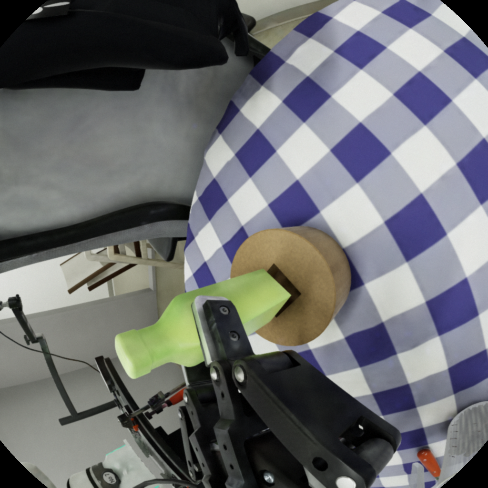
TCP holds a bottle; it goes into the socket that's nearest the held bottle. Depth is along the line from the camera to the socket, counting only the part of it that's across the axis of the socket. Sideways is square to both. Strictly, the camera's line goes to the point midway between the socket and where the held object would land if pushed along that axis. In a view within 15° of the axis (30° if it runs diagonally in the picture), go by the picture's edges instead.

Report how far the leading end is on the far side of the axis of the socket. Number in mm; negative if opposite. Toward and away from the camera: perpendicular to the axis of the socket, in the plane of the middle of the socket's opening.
+2
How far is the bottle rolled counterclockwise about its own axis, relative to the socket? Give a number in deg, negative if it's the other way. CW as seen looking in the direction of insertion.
+6
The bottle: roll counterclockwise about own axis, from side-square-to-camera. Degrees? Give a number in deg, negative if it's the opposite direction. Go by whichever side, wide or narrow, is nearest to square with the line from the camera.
+21
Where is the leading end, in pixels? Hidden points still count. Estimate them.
(268, 294)
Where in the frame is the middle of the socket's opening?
(275, 291)
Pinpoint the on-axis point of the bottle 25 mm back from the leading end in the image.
(249, 304)
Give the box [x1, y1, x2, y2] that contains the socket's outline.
[252, 263, 301, 317]
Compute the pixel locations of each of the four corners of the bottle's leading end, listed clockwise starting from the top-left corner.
(264, 268), (292, 294), (272, 319), (248, 294)
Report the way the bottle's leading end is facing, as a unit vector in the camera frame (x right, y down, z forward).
[0.64, -0.11, 0.76]
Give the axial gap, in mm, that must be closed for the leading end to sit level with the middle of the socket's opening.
7 mm
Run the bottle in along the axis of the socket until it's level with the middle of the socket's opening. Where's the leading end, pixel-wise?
(273, 292)
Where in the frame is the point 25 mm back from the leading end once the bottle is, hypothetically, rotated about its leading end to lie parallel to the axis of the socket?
(249, 304)
